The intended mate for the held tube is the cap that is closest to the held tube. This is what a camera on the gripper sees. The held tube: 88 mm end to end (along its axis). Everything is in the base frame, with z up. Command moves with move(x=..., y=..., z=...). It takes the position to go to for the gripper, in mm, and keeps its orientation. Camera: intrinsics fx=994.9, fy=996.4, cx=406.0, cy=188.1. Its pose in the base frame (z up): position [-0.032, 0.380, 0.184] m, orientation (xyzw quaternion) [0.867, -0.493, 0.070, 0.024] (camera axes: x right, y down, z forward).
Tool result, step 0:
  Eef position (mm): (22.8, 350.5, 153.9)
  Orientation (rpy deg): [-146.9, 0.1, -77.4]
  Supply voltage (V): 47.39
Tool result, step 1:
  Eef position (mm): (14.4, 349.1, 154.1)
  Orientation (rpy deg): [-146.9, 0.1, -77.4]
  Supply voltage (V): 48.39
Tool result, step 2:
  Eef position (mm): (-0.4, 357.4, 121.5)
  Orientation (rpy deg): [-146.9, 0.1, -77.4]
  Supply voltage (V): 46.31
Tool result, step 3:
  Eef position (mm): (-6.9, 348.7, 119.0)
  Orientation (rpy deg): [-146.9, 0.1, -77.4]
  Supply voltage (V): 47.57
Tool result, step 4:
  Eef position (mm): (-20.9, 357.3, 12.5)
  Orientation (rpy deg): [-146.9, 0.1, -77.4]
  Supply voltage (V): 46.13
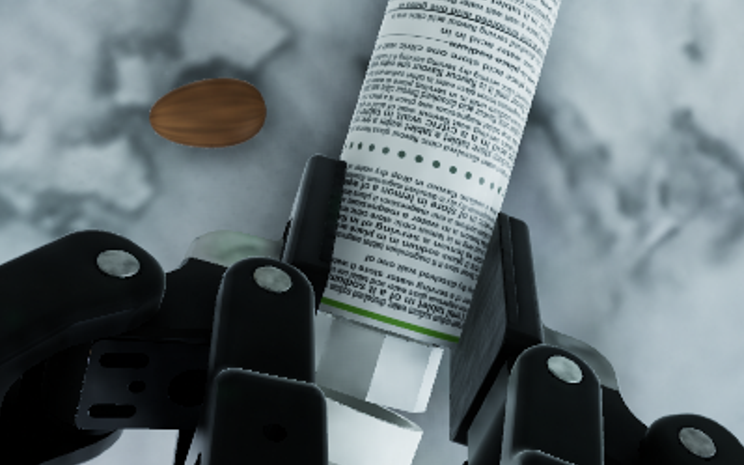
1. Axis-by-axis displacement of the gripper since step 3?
(-14.0, 8.6, -106.5)

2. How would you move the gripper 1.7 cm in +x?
move(x=-3.9, y=357.3, z=12.5)
